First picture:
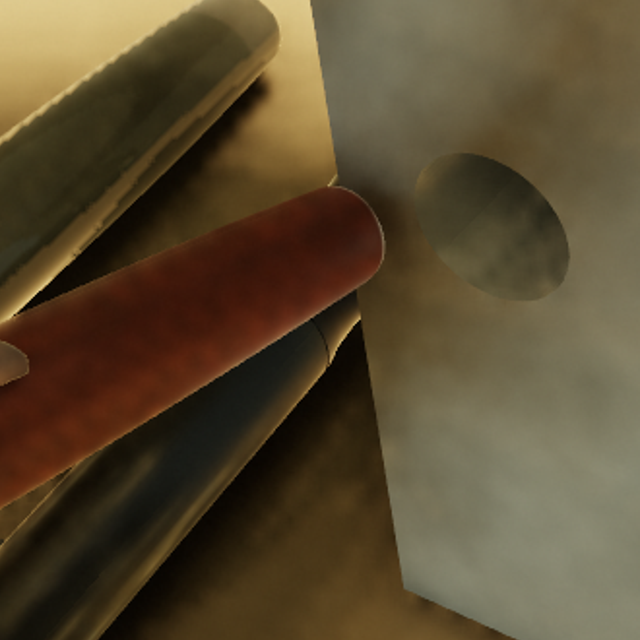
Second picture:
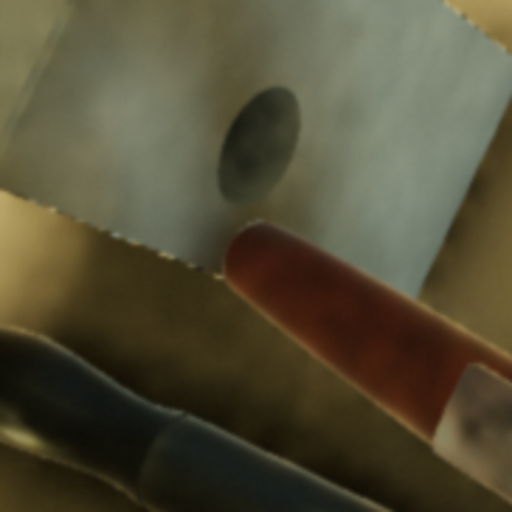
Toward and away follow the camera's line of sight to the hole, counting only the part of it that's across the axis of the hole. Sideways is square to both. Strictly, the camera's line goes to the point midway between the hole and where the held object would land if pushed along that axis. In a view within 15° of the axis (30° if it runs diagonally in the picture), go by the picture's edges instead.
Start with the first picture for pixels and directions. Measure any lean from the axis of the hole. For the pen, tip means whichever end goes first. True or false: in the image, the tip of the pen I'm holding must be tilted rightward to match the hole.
False

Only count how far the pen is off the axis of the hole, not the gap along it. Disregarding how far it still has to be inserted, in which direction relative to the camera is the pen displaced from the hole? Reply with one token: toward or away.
away

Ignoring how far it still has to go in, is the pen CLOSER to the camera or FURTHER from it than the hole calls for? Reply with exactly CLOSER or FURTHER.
FURTHER

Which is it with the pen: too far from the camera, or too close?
Too far from the camera, 7 mm.

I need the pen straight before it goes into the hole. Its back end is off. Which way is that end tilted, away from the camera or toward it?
Toward the camera.

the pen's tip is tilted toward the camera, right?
no

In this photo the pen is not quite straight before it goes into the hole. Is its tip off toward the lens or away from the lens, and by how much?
Away from the lens, 7.0°

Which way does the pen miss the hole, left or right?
left

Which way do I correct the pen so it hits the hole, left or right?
right
